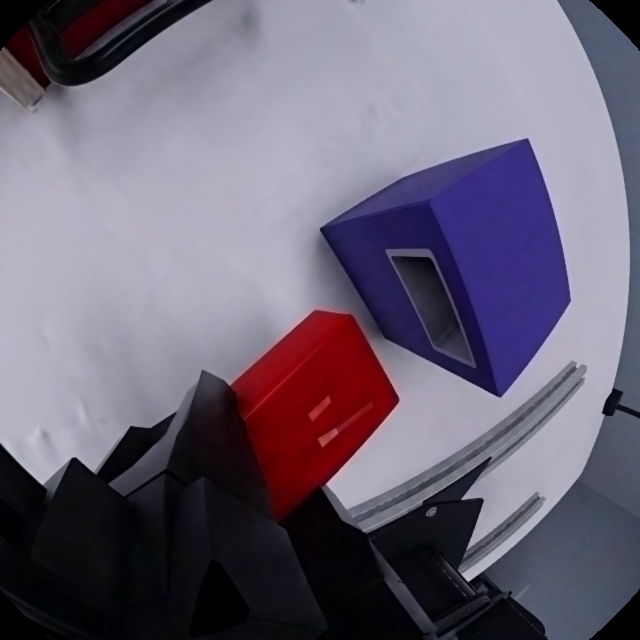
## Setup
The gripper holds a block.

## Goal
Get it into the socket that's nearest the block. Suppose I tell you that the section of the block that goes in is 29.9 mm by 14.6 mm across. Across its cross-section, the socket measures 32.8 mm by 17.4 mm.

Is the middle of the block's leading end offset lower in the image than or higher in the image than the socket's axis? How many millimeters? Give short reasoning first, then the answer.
Leading end at (361, 355), socket at (433, 309)
Gap along the axis ≈ 23.1 mm
Pushed straight in, it lands at (426, 300)
Its miss has a component of 10.9 px up in the image
Scale that way ≈ 3.72 px/mm
Offset = 10.9 / 3.72 = 2.9 mm
Final answer: 2.9 mm higher
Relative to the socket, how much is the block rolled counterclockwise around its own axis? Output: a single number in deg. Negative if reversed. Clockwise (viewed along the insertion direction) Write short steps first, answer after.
Across its leading end, its midline runs from (334, 307) to (383, 393)
Matched to the socket, that would run from (332, 307) to (385, 394)
So it's rolled about 4° clockwise
Final answer: -4
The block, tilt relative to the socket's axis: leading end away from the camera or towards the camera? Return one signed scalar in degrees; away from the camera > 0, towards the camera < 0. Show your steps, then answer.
If it were straight, the block would be seen about 80° from end-on
It's seen about 67° from end-on
Its tail end leans 80 - 67 = 13° towards the camera, so its leading end points away from the camera
Final answer: 13
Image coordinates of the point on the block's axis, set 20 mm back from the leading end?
(303, 412)
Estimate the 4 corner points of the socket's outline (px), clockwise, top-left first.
(390, 256), (431, 257), (472, 362), (433, 345)
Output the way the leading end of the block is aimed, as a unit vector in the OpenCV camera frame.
[0.70, -0.61, 0.37]
